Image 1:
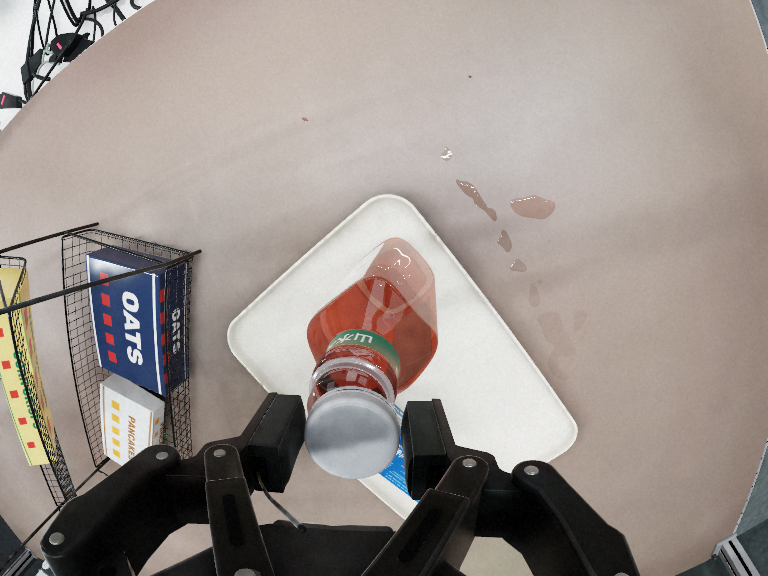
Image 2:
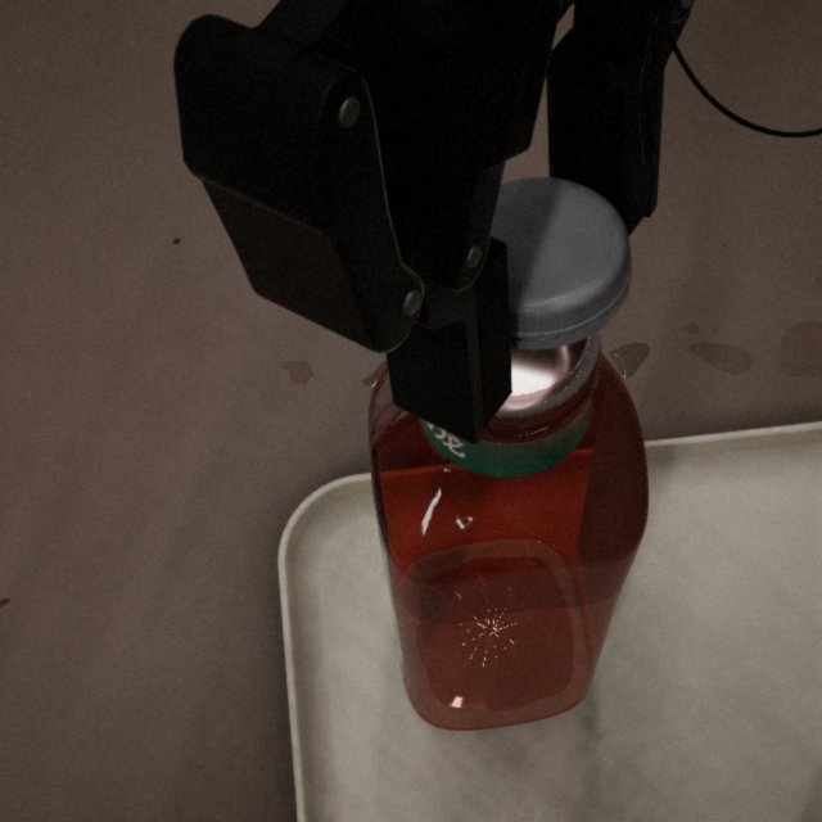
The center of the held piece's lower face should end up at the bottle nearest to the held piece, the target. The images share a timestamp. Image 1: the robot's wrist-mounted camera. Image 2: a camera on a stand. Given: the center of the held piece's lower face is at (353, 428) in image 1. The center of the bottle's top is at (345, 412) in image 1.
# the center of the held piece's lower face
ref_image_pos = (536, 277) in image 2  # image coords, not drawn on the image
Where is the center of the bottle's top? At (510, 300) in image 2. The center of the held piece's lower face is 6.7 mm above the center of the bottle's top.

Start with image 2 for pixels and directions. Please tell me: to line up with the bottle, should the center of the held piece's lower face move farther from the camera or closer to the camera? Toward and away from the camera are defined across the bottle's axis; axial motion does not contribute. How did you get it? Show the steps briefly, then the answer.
Image 2: leading end at (536, 277), bottle at (510, 300)
Image 1: leading end at (353, 428), bottle at (345, 412)
Let g be the gap along the axis, d the offset away from image 2's camera, and s the offset to the right in image 2
s ≈ 5.3 mm
In image 2 it looks 5.4 mm out along the axis: 0.5 g + 0.86 d - 0.01 s = 5.4
In image 1 it looks 5.5 mm out along the axis: 0.59 g - 0.59 d + 0.56 s = 5.5
Solving: g = 6.7 mm, d = 2.4 mm
Answer: Closer

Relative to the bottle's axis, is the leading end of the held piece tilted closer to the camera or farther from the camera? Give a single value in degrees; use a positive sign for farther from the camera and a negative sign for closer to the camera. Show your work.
If it were straight, the held piece would be seen about 31° from end-on
It's seen about 41° from end-on
Its back end leans 41 - 31 = 10° farther from the camera, so its leading end points closer to the camera
Answer: -10

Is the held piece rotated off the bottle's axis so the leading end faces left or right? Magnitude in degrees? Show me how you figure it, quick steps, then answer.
Leading end at (536, 277)
10 mm back along its center line: (534, 245)
If it were straight, that would be at (538, 252)
The difference has a component of 4.4 px left
At about 4.82 px/mm, that's 4.4 / 4.82 = 0.9 mm
Its back end leans asin(0.9 / 10) = 5° that way, so its leading end points right
Answer: 5 deg right

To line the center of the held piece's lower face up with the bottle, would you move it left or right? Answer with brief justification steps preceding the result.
Leading end at (536, 277), bottle at (510, 300)
Gap along the axis ≈ 6.7 mm
Pushed straight on, it lands at (535, 292)
Its miss has a component of 24.5 px right
Scale that way ≈ 4.6 px/mm
Offset = 24.5 / 4.6 = 5.3 mm
Answer: Left
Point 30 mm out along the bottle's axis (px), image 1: (329, 455)
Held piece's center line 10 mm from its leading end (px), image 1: (351, 439)
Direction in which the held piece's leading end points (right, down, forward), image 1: [0.00, -0.12, 0.99]
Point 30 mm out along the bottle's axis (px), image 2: (514, 225)
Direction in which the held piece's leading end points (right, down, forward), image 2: [0.11, 0.59, 0.80]
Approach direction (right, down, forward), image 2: [0.03, 0.44, 0.90]
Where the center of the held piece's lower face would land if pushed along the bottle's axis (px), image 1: (355, 420)

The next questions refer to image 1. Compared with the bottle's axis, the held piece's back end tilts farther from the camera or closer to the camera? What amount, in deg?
11 deg closer

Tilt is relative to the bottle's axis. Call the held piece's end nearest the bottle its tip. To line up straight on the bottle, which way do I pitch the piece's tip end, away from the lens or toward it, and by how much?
Toward the lens, 11°
